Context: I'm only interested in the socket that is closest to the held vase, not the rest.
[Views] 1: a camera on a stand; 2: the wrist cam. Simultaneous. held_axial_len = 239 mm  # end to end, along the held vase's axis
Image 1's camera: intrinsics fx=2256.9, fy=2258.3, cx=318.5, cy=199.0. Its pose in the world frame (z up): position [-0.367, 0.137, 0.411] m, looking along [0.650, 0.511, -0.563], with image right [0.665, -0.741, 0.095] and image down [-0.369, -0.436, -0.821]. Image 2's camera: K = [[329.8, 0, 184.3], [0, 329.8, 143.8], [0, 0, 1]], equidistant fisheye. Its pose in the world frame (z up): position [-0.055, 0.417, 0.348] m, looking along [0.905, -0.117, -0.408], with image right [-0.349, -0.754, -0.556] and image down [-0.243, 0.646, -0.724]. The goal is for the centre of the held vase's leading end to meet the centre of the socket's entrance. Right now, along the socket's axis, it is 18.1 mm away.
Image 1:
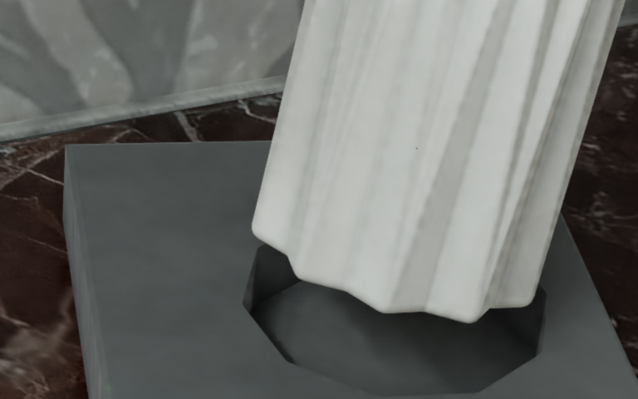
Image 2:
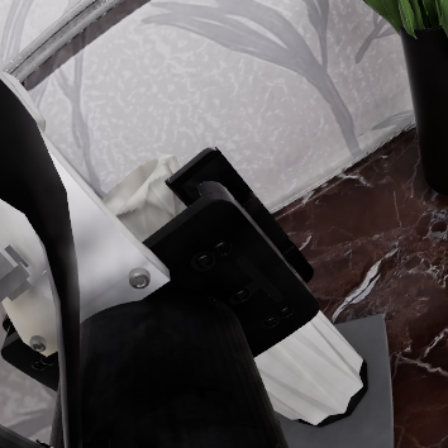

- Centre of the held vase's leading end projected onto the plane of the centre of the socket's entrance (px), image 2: [326, 386]
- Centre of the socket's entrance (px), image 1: [396, 298]
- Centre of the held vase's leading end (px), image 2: [321, 382]
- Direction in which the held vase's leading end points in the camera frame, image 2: [0.64, 0.74, 0.18]
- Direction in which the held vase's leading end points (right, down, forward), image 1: [-0.23, 0.90, 0.38]
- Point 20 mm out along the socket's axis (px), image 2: [316, 378]
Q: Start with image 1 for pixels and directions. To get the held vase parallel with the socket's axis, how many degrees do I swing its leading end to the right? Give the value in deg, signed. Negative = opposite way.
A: +6.7
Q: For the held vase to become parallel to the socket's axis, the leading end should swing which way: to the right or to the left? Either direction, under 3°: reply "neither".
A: Right
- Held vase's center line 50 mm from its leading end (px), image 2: [295, 362]
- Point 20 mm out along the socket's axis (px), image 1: [404, 241]
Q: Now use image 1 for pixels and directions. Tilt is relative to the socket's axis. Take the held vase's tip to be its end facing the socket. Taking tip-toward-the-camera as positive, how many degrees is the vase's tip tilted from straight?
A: 12.1 degrees
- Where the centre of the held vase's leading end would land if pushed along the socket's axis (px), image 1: [385, 307]
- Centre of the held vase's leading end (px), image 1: [392, 255]
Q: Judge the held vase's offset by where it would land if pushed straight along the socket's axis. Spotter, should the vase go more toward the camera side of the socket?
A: No
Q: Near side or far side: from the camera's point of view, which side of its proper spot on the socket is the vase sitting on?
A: Near side
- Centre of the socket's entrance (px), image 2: [322, 382]
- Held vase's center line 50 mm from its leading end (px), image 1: [437, 91]
